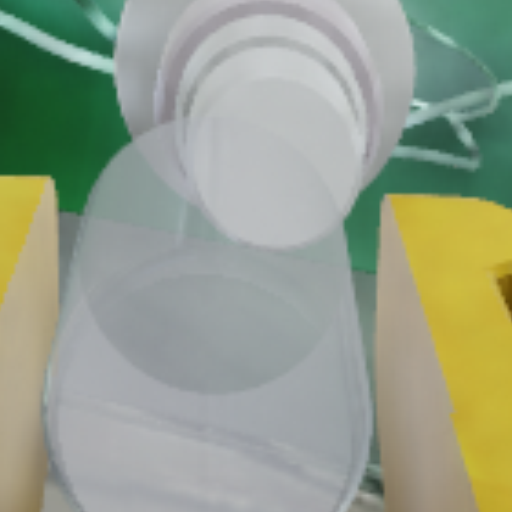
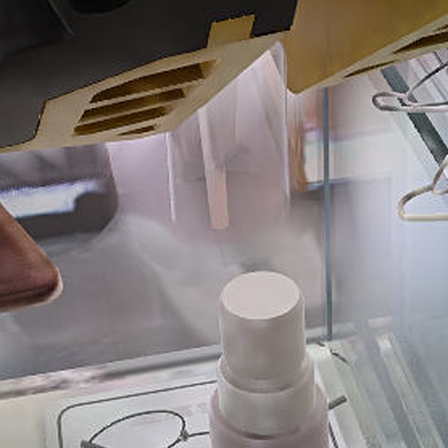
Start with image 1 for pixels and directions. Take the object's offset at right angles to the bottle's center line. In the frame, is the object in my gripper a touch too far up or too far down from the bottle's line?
down
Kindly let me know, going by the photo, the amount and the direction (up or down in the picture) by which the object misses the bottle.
Down, 1.9 mm
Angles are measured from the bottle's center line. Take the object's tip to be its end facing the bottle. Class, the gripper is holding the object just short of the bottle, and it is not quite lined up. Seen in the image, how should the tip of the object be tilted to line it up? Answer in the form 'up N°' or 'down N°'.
down 4°
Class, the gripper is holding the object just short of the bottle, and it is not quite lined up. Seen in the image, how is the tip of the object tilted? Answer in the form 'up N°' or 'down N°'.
up 4°
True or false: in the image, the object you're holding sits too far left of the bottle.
True
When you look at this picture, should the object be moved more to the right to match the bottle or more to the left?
right
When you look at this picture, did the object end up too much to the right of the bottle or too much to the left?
left
